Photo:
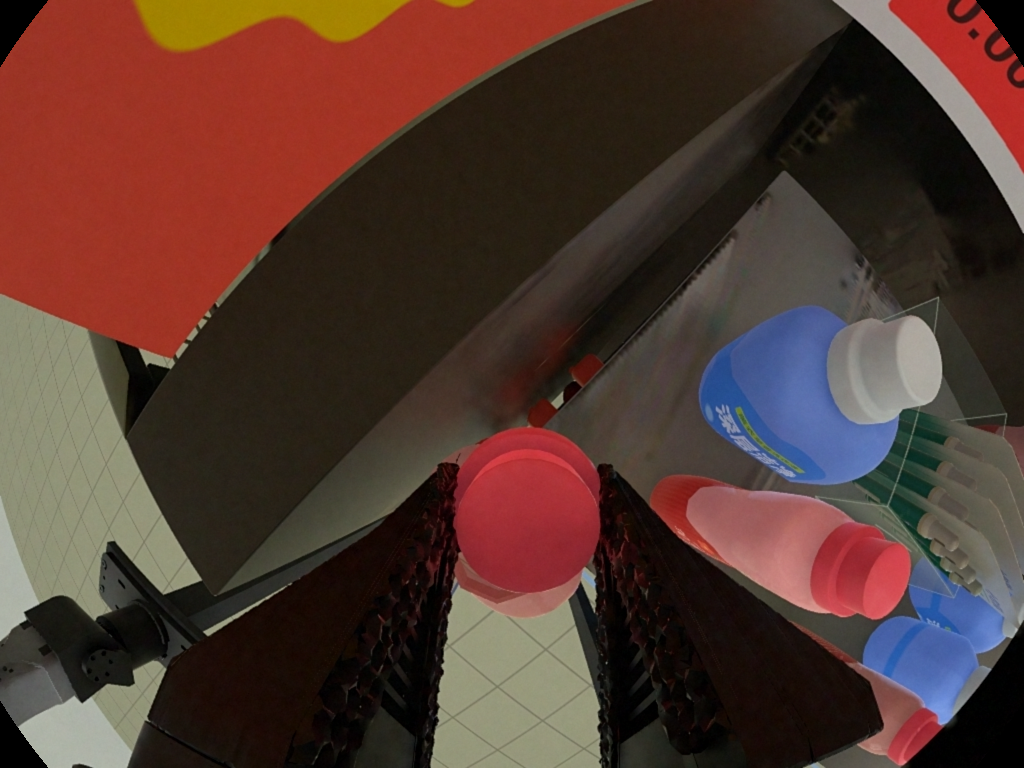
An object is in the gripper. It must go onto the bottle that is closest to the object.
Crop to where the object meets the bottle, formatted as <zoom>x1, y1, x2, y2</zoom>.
<zoom>320, 260, 670, 610</zoom>
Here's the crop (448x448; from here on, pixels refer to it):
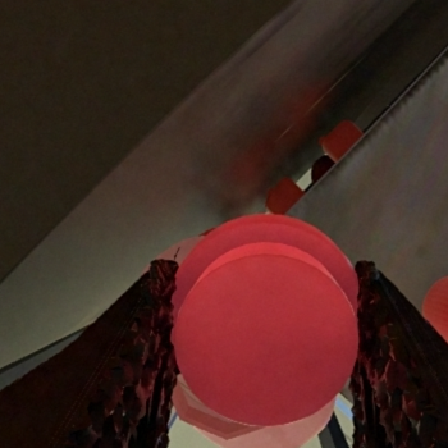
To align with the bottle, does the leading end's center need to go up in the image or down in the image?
down
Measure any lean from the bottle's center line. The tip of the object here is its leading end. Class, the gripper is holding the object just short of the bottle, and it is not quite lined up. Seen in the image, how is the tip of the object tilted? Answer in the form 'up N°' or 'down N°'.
up 5°
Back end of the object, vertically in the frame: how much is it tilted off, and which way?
5°, down
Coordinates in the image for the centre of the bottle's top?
(228, 378)
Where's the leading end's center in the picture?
(265, 305)
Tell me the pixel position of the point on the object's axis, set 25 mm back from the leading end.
(266, 342)
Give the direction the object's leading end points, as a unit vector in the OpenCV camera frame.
[0.03, 0.05, 1.00]
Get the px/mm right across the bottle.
4.4
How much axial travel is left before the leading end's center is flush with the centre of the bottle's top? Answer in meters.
0.0132 m
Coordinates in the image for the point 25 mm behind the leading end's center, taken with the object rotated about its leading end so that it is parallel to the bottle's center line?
(267, 327)
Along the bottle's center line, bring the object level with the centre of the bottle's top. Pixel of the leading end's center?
(265, 297)
